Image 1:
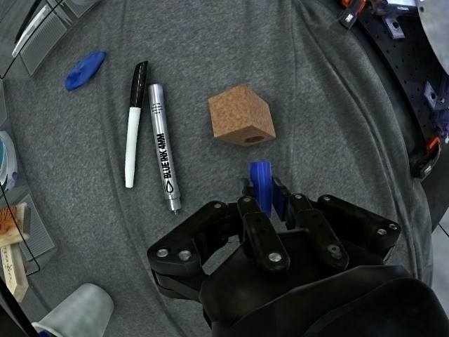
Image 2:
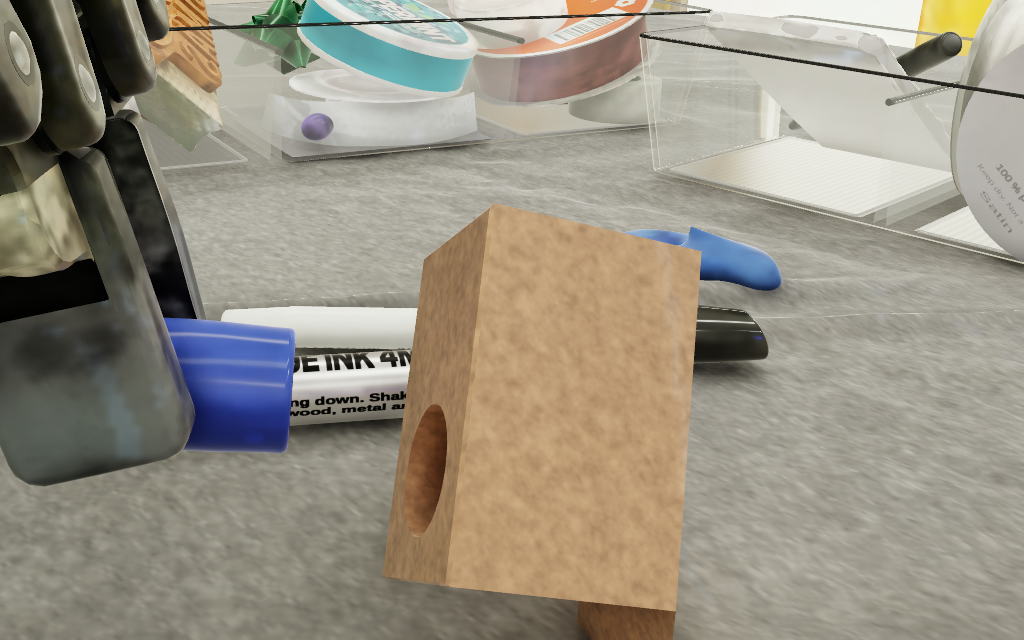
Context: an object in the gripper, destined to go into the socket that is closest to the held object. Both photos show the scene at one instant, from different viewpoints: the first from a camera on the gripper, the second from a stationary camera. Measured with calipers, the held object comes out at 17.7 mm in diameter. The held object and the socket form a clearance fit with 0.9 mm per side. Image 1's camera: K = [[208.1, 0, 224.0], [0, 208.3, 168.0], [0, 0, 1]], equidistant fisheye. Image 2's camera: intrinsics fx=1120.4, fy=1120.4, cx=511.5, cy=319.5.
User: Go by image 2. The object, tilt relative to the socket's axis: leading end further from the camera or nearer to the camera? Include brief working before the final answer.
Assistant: Leading end at (292, 390)
10 mm back along its center line: (217, 386)
If it were straight, that would be at (218, 379)
The difference has a component of 1.2 px further from the camera
At about 0.75 px/mm, that's 1.2 / 0.75 = 1.6 mm
Its rear end leans asin(1.6 / 10) = 9° that way, so its leading end points nearer to the camera
=> nearer

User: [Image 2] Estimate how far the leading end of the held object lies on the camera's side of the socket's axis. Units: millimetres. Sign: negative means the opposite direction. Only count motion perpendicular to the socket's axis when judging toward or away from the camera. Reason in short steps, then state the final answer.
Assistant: Image 2: leading end at (292, 390), socket at (425, 469)
Image 1: leading end at (259, 161), socket at (253, 139)
Let g be the gap along the axis, d the offset away from image 2's camera, and s the offset downward in image 2
s ≈ -8.1 mm
In image 2 it looks 19.6 mm out along the axis: 0.96 g + 0.28 d + 0.01 s = 19.6
In image 1 it looks 1.6 mm across the axis (right is positive): -0.97 d + 0.26 s = 1.6
Solving: g = 21.6 mm, d = -3.8 mm
=> 3.8

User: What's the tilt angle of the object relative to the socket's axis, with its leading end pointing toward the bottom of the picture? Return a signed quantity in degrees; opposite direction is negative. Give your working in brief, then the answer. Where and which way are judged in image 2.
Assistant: Leading end at (292, 390)
10 mm back along its center line: (217, 386)
If it were straight, that would be at (218, 379)
The difference has a component of 7.1 px toward the bottom of the picture
At about 7.45 px/mm, that's 7.1 / 7.45 = 1.0 mm
Its rear end leans asin(1.0 / 10) = 6° that way, so its leading end points toward the top of the picture
=> -6

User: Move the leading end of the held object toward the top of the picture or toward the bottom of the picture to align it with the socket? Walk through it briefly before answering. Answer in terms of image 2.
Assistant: Leading end at (292, 390), socket at (425, 469)
Gap along the axis ≈ 21.6 mm
Pushed straight in, it lands at (441, 415)
Its miss has a component of 56.5 px toward the top of the picture
Scale that way ≈ 6.96 px/mm
Offset = 56.5 / 6.96 = 8.1 mm
=> down
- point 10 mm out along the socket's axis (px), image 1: (255, 150)
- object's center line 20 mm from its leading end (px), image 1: (261, 186)
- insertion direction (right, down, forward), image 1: [-0.16, -0.98, 0.14]
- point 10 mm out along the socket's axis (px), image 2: (358, 460)
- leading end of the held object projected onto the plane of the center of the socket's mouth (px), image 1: (254, 136)

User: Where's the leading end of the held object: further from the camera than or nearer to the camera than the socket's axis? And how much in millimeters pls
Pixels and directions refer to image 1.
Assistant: 8.8 mm nearer

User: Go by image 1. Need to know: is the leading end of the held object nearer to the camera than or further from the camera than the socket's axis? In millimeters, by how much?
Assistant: 8.8 mm nearer
